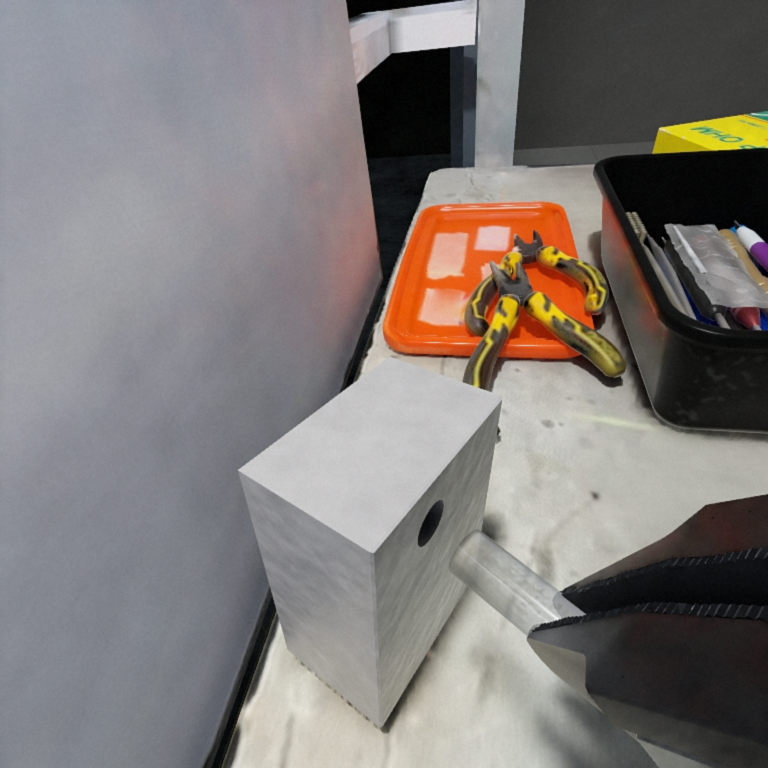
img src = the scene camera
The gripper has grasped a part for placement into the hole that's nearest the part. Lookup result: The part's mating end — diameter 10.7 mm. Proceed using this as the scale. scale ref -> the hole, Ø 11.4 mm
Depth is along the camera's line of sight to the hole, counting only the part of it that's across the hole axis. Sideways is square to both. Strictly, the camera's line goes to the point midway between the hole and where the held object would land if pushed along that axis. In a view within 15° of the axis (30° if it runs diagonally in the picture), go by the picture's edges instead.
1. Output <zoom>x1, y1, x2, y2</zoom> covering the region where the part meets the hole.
<zoom>380, 430, 600, 650</zoom>
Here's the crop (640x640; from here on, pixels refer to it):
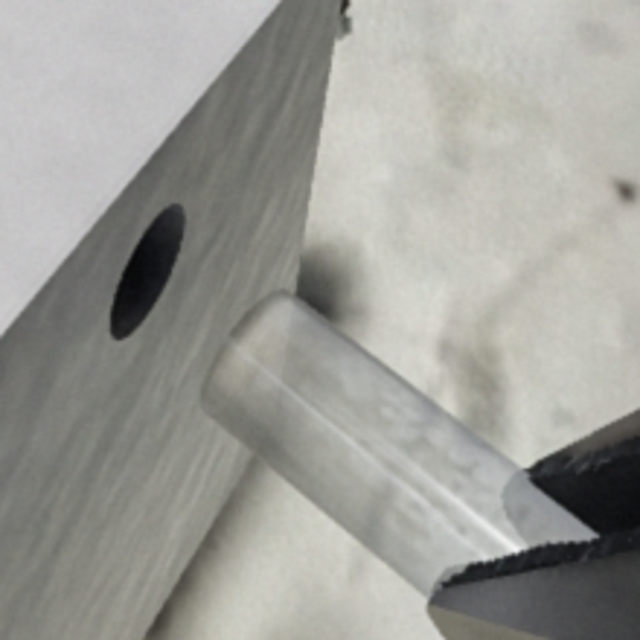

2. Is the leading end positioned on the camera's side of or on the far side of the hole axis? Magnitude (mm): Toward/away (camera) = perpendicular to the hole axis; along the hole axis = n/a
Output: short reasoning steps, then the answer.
Leading end at x=247, y=351, hole at x=148, y=271
Gap along the axis ≈ 9.4 mm
Pushed straight in, it lands at x=137, y=290
Its miss has a component of 1.6 px towards the camera
Scale that way ≈ 3.88 px/mm
Offset = 1.6 / 3.88 = 0.4 mm
Final answer: 0.4 mm to the camera's side

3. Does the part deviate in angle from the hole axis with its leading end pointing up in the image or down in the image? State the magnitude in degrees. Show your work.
Leading end at x=247, y=351
20 mm back along its center line: x=491, y=545
If it were straight, that would be at x=517, y=499
The difference has a component of 52.4 px down in the image
At about 15.83 px/mm, that's 52.4 / 15.83 = 3.3 mm
Its back end leans asin(3.3 / 20) = 9° that way, so its leading end points up in the image
Final answer: 9° up

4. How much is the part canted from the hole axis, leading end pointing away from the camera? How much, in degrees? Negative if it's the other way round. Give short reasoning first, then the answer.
If it were straight, the part would be seen about 78° from end-on
It's seen about 72° from end-on
Its back end leans 78 - 72 = 6° towards the camera, so its leading end points away from the camera
Final answer: +6
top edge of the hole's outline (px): x=181, y=204
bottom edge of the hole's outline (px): x=115, y=341
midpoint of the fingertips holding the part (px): x=486, y=575
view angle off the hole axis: 73°
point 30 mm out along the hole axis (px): x=536, y=480
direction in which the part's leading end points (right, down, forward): [-0.68, -0.41, 0.60]
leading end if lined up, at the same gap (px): x=257, y=330
